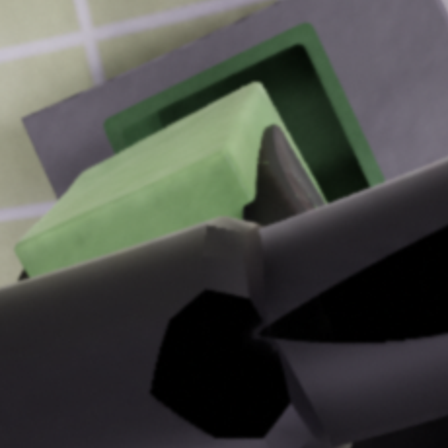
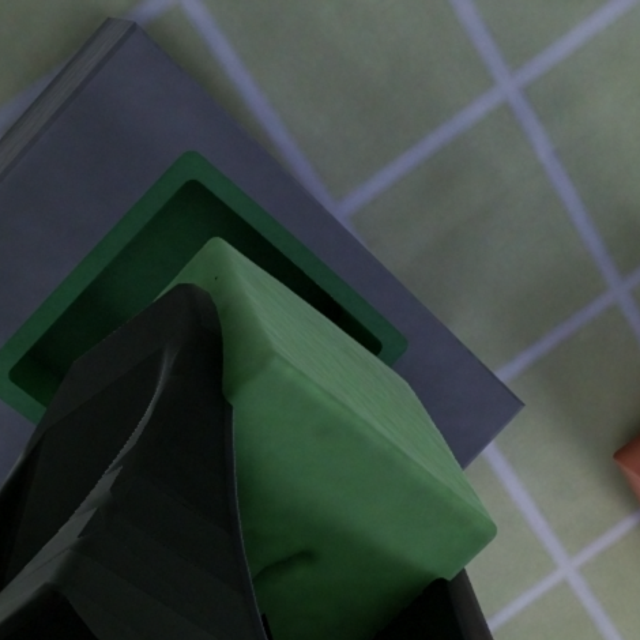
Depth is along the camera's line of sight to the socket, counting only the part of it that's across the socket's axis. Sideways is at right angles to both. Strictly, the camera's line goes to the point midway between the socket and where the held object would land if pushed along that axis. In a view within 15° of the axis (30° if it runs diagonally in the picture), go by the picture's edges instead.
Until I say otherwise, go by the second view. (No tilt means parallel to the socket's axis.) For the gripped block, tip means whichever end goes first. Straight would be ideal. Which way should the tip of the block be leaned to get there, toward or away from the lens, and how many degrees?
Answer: Away from the lens, 5°
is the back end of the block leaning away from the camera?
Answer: yes
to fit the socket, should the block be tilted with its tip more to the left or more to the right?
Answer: left
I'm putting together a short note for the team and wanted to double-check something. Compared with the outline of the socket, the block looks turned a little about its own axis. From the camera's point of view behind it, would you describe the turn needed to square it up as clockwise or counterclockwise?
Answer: Clockwise
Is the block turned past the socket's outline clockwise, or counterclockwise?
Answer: counterclockwise
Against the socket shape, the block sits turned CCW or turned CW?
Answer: CCW
